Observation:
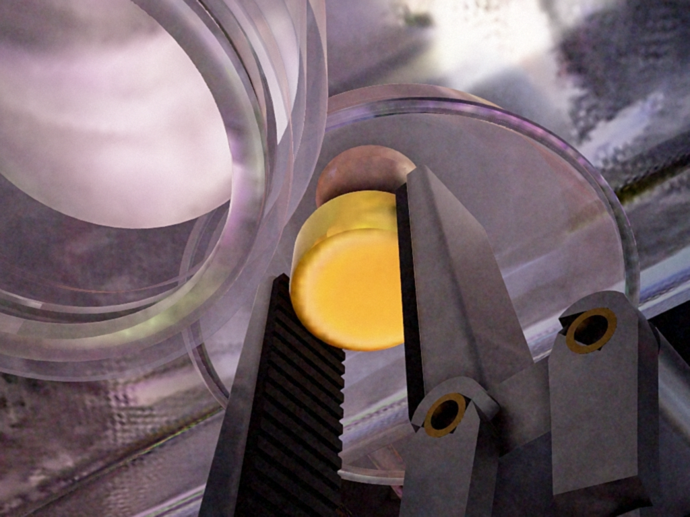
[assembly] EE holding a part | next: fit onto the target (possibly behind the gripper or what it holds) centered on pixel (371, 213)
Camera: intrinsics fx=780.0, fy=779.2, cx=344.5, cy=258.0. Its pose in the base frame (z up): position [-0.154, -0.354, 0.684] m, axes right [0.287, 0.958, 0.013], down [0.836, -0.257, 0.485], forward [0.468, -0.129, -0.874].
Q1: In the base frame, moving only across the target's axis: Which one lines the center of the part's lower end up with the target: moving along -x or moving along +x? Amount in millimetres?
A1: 6.2 mm -x
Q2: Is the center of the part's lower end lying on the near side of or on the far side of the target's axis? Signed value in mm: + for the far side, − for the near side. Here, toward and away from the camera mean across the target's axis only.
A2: 6.7
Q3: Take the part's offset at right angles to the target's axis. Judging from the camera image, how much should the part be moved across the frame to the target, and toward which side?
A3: 1.9 mm toward the right
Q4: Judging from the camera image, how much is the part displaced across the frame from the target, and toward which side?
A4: 1.9 mm toward the left
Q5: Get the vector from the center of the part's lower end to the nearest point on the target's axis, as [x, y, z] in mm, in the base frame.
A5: [-6.2, 3.2, 0.0]
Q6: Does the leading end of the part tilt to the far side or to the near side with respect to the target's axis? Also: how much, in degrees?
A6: 6° to the near side
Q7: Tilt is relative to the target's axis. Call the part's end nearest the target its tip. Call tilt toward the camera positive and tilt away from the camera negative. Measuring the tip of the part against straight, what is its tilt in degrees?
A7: +6°
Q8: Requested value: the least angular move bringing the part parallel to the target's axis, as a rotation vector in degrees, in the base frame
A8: [-2, -6, 0]
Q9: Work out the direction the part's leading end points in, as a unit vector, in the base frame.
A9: [-0.11, 0.03, -0.99]
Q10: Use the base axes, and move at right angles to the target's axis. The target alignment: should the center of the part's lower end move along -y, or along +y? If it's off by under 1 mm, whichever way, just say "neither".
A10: +y
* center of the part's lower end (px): [366, 253]
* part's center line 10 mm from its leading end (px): [368, 281]
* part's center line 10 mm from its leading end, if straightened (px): [368, 277]
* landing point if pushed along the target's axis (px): [365, 241]
